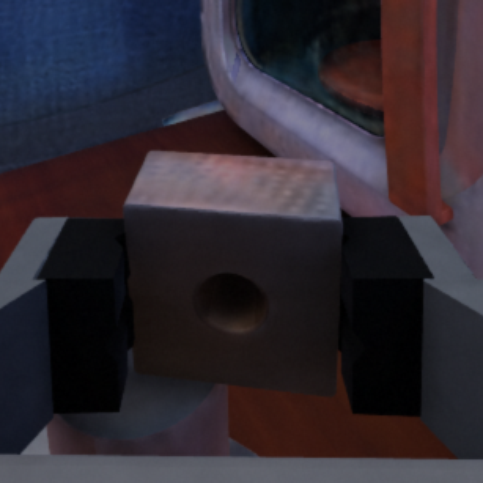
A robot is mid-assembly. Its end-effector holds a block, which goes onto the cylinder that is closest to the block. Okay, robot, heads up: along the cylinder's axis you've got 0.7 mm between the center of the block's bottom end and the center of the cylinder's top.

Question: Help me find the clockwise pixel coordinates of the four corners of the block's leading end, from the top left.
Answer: [155, 299], [330, 317], [336, 400], [132, 375]

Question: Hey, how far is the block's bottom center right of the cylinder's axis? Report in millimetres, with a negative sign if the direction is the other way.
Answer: +16.0

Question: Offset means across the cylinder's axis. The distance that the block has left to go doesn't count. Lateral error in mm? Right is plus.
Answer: 16.0 mm

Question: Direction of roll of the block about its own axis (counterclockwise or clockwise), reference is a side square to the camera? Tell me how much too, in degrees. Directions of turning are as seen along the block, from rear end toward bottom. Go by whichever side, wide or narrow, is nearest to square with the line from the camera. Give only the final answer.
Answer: Clockwise, 6 degrees

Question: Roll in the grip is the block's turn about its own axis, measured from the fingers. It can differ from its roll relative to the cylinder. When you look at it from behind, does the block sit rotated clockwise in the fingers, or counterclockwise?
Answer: clockwise

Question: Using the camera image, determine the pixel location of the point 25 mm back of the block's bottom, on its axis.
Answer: [234, 204]

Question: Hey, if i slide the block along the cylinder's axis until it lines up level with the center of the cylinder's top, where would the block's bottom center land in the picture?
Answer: [236, 348]

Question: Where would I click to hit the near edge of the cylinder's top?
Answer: [129, 441]

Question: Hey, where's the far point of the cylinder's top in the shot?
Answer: [138, 277]

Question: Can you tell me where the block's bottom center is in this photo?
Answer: [236, 345]

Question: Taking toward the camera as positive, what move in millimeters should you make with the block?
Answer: -2.0 mm

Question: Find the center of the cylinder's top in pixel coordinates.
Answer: [134, 346]

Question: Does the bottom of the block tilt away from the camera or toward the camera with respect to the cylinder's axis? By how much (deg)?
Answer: 0 degrees
